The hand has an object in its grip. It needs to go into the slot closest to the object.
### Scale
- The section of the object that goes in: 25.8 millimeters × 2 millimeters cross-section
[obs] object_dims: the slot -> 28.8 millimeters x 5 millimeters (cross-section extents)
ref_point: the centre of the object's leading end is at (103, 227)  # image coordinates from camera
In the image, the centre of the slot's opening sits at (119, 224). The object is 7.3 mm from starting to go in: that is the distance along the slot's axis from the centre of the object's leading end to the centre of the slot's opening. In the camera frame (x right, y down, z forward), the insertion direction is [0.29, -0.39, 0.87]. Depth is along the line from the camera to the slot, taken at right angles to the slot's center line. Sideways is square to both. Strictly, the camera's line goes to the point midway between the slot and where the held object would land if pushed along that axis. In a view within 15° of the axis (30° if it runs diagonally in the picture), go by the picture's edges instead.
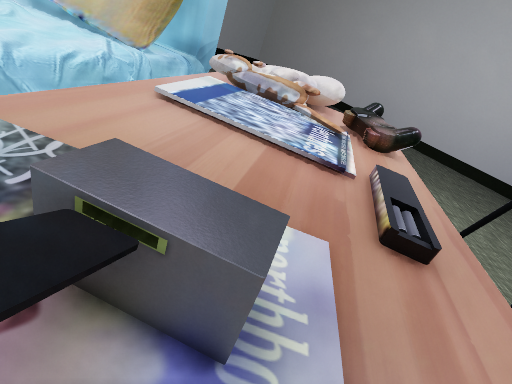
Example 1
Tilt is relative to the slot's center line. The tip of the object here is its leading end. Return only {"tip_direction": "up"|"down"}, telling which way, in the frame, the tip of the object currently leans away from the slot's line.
{"tip_direction": "down"}
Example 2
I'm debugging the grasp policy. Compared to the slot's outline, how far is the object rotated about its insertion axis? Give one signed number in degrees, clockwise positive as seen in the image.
-2°
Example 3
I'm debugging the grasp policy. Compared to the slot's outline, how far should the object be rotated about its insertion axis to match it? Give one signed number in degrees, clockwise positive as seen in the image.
2°
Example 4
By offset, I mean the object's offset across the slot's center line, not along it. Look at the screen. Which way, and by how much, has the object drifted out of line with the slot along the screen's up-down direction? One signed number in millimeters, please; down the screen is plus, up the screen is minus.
-2 mm
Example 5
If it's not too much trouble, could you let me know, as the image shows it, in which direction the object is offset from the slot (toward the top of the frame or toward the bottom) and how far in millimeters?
Toward the top of the frame, 2 mm
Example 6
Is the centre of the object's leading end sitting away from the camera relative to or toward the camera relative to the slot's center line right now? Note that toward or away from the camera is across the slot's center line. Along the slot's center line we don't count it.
Toward
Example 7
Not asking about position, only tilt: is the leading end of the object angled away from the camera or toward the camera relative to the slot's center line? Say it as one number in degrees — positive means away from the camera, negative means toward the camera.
15
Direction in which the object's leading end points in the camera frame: [0.18, -0.12, 0.98]
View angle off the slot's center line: 52°
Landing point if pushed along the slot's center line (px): (121, 215)
